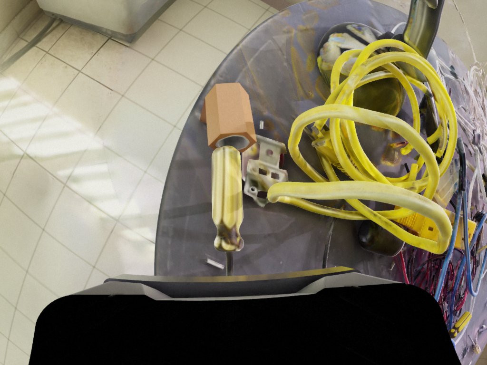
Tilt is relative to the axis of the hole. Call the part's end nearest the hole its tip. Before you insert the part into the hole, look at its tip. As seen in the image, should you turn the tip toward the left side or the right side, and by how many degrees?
The left side, 4 degrees

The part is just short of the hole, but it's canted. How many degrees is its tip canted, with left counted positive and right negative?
-4°

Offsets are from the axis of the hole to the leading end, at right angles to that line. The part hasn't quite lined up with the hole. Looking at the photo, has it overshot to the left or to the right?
It has overshot to the left.

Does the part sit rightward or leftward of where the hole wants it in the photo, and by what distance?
Leftward, 4.7 mm

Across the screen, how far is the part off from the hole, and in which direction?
4.7 mm to the left
